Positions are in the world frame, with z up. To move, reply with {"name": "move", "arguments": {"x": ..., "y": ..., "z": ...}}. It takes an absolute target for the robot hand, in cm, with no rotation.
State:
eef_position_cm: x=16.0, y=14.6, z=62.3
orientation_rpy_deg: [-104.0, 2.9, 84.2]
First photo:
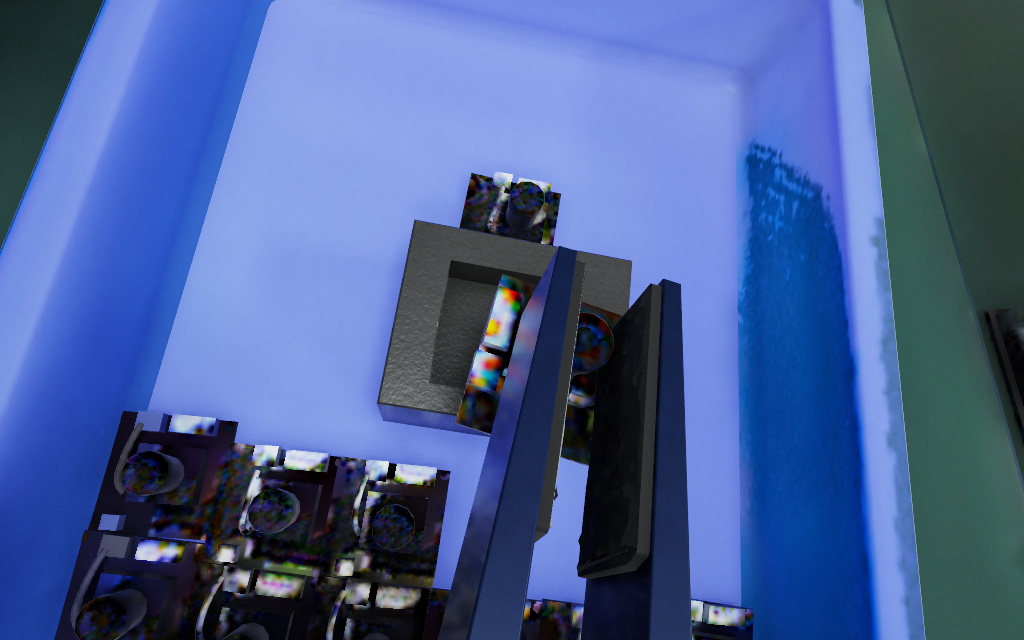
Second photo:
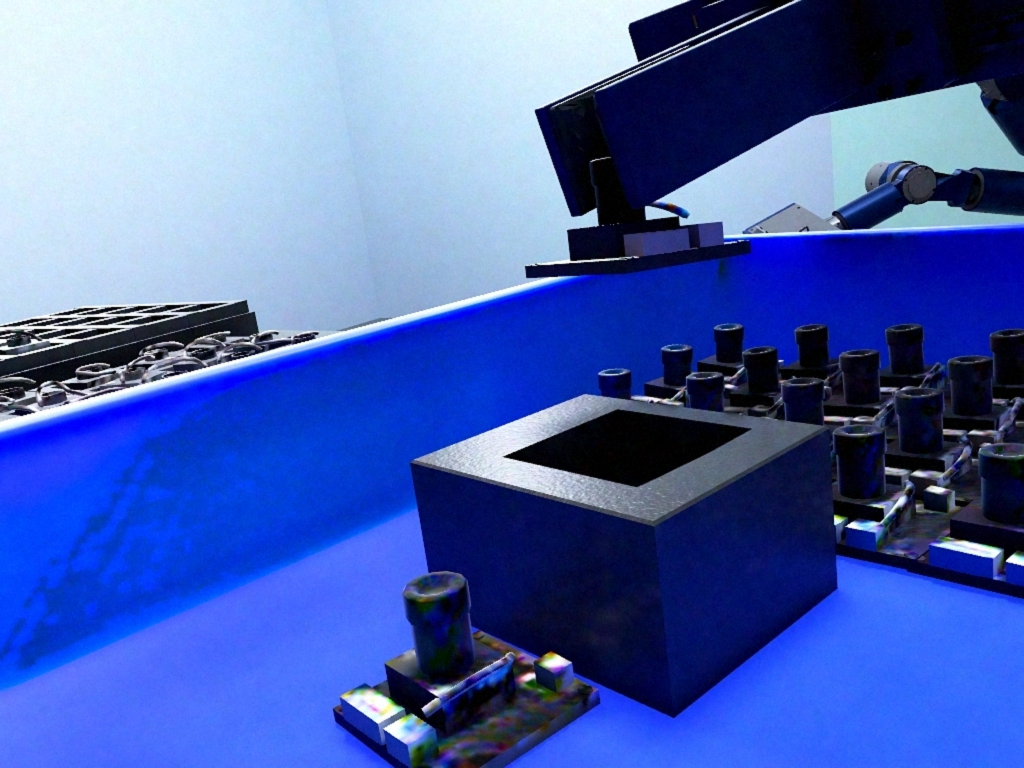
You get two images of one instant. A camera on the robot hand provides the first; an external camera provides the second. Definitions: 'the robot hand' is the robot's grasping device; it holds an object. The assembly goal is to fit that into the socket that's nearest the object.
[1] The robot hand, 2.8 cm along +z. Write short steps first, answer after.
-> Now at x=16.0, y=14.6, z=62.3
Move by x=0.0, y=0.0, z=2.8
x: 16.0 + 0.0 = 16.0
y: 14.6 + 0.0 = 14.6
z: 62.3 + 2.8 = 65.1
Answer: {"name": "move", "arguments": {"x": 16.0, "y": 14.6, "z": 65.1}}
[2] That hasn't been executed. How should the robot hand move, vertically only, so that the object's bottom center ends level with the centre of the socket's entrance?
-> {"name": "move", "arguments": {"x": 16.0, "y": 14.6, "z": 58.6}}
